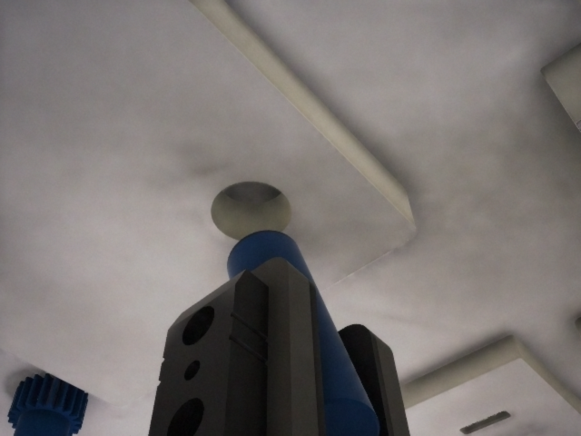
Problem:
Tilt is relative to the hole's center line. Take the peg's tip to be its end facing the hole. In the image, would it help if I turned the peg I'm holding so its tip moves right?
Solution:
Yes

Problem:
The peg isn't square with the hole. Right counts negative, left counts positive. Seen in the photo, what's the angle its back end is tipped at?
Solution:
-11°

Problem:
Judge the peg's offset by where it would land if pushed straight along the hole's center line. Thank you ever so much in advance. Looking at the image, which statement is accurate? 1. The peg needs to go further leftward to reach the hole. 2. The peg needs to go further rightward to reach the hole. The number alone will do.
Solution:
1

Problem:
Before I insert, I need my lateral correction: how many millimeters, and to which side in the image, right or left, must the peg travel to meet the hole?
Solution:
2.9 mm, left

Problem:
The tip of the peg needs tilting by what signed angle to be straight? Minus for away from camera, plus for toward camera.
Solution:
+14°

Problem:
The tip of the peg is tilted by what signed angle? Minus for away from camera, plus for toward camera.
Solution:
-14°

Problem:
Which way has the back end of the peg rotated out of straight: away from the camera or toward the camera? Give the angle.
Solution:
Toward the camera, 14°

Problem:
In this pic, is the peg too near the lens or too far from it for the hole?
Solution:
Too far
